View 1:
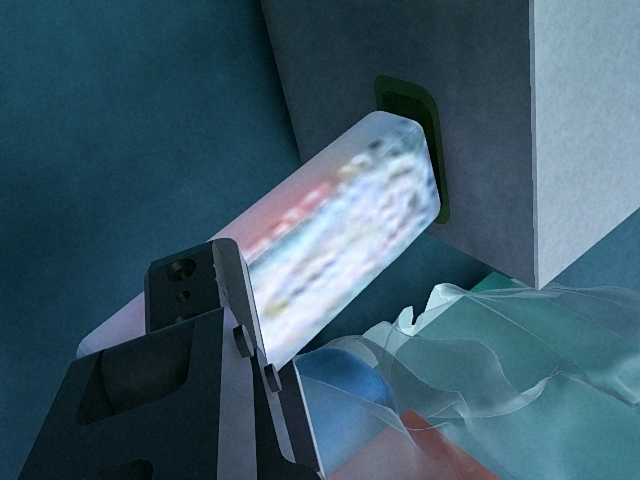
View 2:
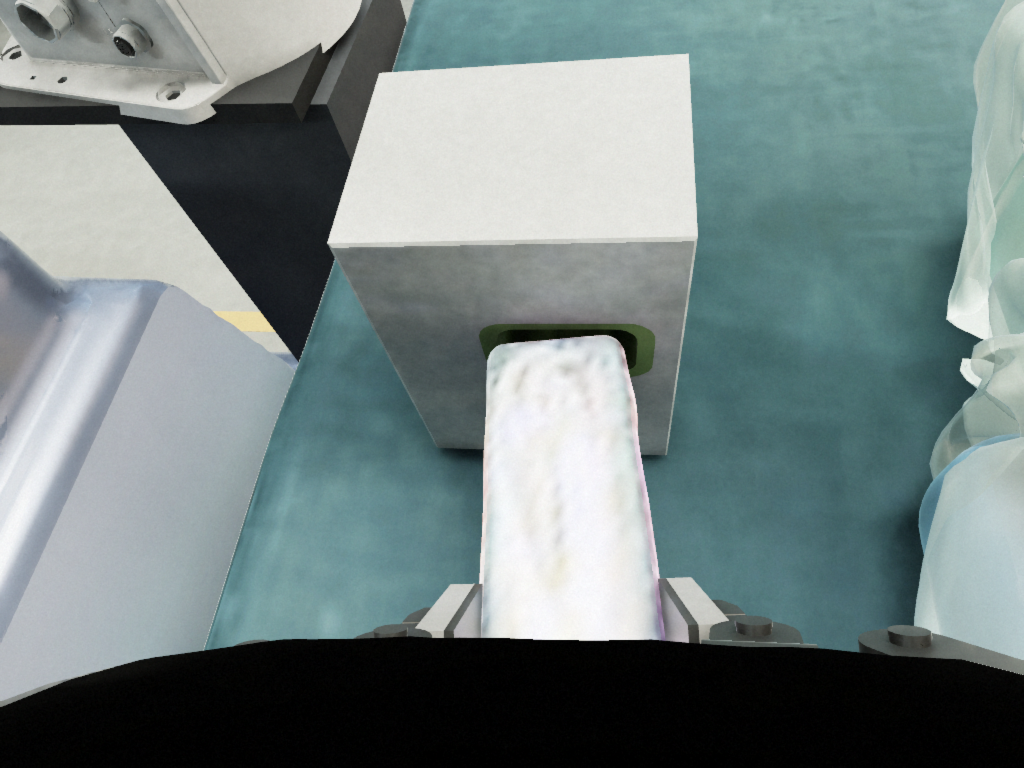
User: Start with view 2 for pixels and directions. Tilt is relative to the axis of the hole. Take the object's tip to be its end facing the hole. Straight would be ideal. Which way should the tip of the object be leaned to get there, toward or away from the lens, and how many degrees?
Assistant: Toward the lens, 4.6°
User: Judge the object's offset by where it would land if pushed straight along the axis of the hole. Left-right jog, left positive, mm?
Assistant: -2.8 mm
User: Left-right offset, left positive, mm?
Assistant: 2.8 mm
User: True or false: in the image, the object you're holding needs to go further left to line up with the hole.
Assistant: False
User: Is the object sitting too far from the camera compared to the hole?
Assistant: No
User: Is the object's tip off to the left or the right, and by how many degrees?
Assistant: The left, 6.3°
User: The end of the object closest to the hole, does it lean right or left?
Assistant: It leans left.
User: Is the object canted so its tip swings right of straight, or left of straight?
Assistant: Left
